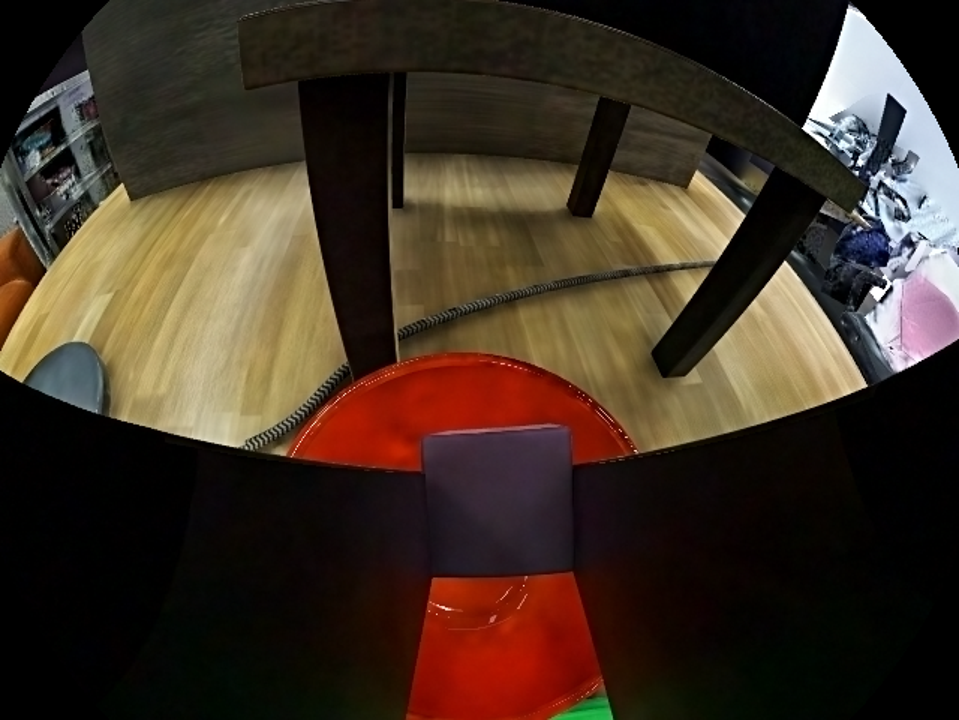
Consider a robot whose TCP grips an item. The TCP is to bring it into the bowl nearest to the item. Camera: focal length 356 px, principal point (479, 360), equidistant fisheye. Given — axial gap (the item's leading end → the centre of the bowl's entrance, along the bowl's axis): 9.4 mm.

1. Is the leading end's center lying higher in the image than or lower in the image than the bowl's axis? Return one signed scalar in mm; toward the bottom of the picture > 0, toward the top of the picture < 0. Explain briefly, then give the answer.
Leading end at (502, 482), bowl at (476, 530)
Gap along the axis ≈ 9.4 mm
Pushed straight in, it lands at (495, 492)
Its miss has a component of 38.9 px toward the top of the picture
Scale that way ≈ 3.79 px/mm
Offset = 38.9 / 3.79 = 10.3 mm
Final answer: -10.3
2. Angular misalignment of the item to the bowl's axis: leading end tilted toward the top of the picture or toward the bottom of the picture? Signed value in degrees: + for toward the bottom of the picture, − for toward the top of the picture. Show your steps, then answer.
Leading end at (502, 482)
20 mm back along its center line: (499, 502)
If it were straight, that would be at (521, 452)
The difference has a component of 46.2 px toward the bottom of the picture
At about 5.22 px/mm, that's 46.2 / 5.22 = 8.9 mm
Its top leans asin(8.9 / 20) = 26° that way, so its leading end points toward the top of the picture
Final answer: -26
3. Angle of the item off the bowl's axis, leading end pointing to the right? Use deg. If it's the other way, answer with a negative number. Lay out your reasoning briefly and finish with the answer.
Leading end at (502, 482)
20 mm back along its center line: (499, 502)
If it were straight, that would be at (521, 452)
The difference has a component of 21.5 px to the left
At about 5.42 px/mm, that's 21.5 / 5.42 = 4.0 mm
Its top leans asin(4.0 / 20) = 12° that way, so its leading end points to the right
Final answer: 12
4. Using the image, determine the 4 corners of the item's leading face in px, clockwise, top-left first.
(445, 429), (553, 423), (557, 531), (451, 535)
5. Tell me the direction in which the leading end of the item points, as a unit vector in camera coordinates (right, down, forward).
[0.09, 0.16, 0.98]
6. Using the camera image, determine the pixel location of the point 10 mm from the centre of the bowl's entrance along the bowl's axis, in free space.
(482, 524)
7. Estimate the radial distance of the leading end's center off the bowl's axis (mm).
11.3
